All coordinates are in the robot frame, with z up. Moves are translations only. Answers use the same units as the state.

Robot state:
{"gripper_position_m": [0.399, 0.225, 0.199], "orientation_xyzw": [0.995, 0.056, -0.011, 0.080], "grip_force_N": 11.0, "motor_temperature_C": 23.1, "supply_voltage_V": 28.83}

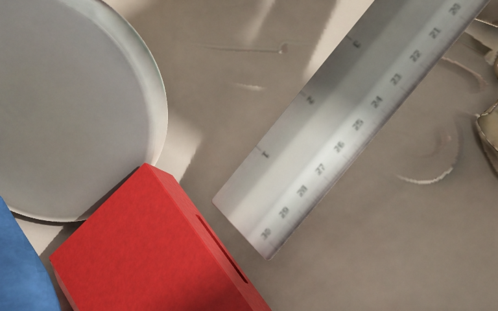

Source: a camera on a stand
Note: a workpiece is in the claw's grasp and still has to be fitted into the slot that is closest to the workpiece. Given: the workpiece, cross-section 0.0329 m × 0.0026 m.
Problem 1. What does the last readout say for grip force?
11.0 N
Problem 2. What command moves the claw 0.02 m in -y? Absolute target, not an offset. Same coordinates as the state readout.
[0.399, 0.205, 0.199]
